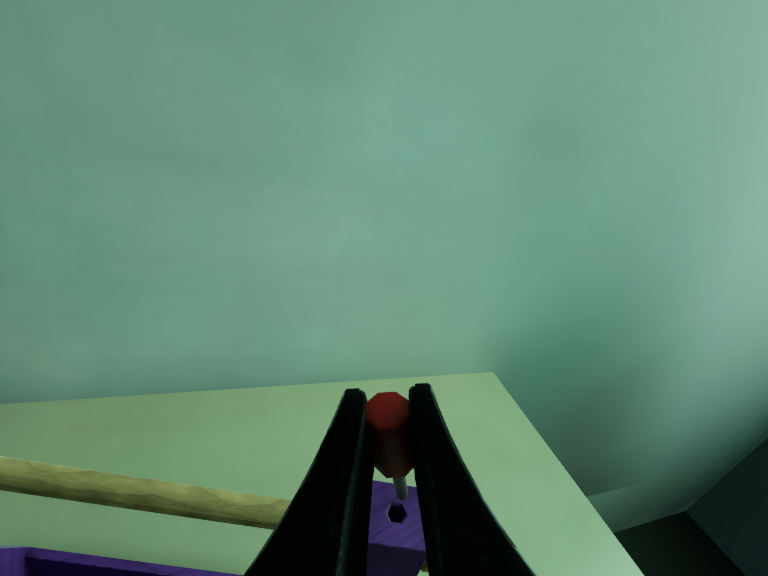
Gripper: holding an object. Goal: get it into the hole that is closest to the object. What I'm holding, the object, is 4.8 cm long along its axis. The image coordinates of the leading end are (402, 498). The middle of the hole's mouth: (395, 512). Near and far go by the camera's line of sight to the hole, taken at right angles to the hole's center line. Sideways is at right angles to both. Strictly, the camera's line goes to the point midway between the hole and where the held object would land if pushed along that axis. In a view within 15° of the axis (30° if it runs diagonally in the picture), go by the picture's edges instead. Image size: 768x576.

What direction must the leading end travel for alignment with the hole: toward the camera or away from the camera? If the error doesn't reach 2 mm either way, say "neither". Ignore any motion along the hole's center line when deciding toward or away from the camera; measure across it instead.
neither
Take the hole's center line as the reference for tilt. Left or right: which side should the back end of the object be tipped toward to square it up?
Right
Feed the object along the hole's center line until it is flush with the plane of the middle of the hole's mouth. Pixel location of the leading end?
(396, 513)
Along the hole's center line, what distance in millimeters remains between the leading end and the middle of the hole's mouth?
9.5 mm
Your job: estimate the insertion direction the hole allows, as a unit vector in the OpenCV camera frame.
[-0.22, 0.85, 0.49]
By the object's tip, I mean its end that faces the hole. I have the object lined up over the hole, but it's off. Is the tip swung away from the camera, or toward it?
Away from the camera.
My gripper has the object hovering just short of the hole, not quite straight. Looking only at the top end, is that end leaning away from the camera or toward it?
Toward the camera.
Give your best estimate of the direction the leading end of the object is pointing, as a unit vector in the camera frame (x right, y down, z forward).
[0.12, 0.83, 0.55]
